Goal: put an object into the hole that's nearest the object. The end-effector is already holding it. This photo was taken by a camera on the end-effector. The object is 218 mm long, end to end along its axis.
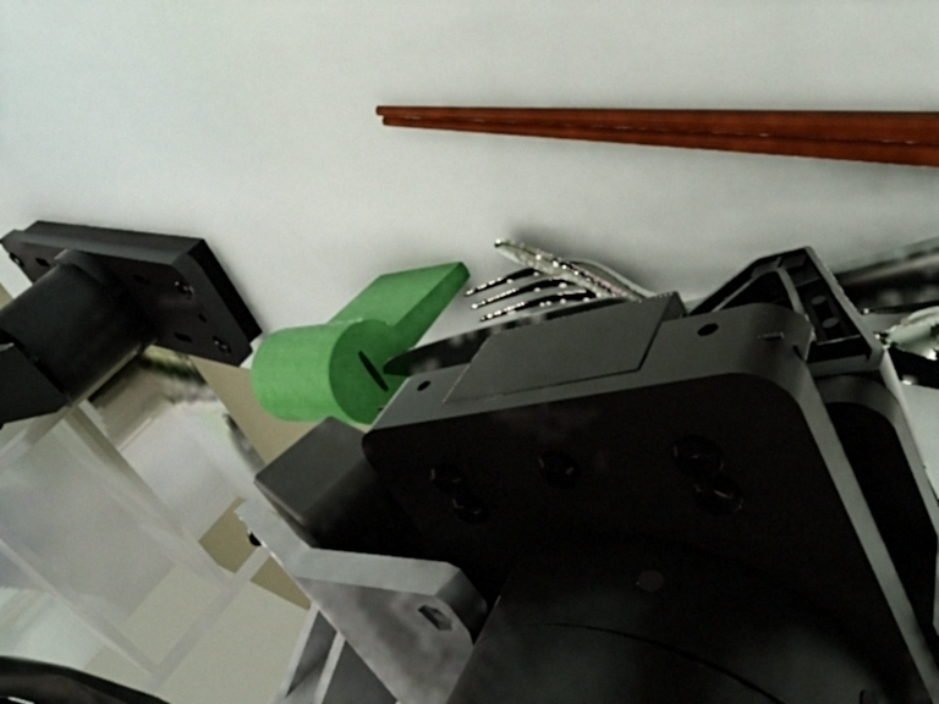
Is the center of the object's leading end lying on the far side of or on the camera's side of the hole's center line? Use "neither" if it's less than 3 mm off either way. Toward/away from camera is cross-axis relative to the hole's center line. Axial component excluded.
neither
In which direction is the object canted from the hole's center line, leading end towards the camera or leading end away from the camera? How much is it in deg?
towards, 6°
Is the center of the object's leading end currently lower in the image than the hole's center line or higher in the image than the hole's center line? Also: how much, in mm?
higher, 0.3 mm
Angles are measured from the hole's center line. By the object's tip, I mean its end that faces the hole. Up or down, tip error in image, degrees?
Down 7°
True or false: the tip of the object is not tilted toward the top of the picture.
True
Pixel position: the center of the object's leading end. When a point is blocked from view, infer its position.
(383, 370)
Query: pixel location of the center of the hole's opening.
(373, 372)
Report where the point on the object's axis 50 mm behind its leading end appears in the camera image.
(495, 348)
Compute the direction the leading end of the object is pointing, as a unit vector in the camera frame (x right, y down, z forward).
[-0.74, 0.15, 0.65]
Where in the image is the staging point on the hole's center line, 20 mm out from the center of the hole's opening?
(410, 371)
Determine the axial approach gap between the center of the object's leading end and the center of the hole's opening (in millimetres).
3.0 mm
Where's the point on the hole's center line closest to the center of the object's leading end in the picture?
(378, 371)
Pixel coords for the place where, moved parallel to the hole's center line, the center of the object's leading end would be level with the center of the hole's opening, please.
(377, 371)
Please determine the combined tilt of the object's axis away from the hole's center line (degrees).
9°
